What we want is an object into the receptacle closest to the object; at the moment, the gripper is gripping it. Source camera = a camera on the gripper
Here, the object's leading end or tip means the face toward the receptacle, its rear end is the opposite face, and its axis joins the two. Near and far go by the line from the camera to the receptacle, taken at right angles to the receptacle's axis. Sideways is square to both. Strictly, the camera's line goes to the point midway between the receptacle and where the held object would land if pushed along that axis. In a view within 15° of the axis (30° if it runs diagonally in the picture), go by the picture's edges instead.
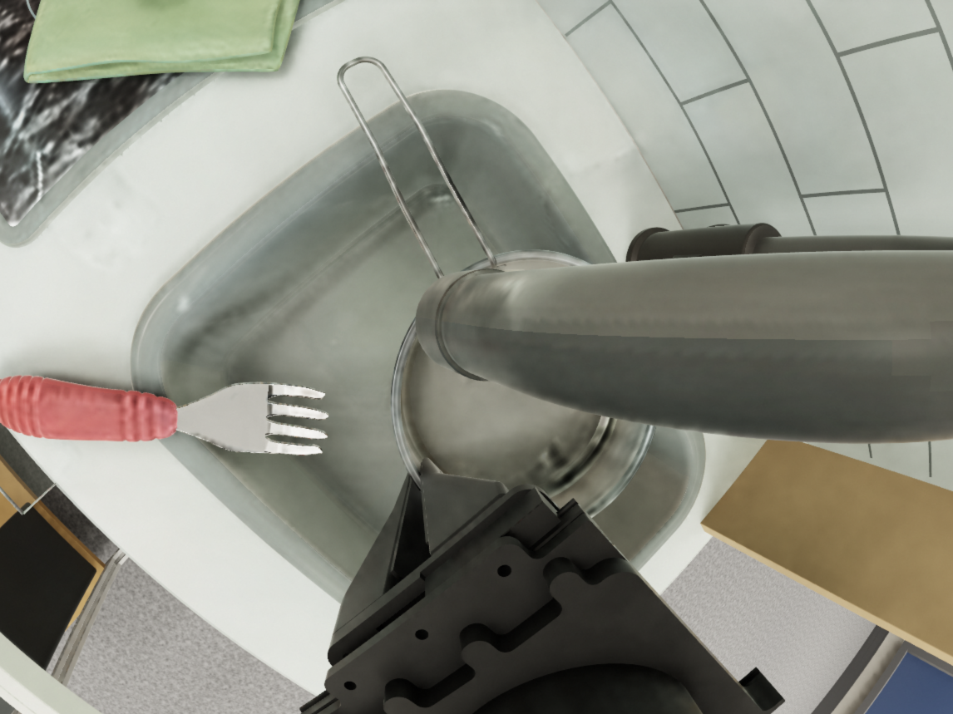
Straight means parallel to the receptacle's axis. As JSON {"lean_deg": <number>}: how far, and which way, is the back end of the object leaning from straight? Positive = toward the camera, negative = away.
{"lean_deg": 5}
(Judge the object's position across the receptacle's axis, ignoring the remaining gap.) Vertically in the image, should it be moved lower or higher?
Lower
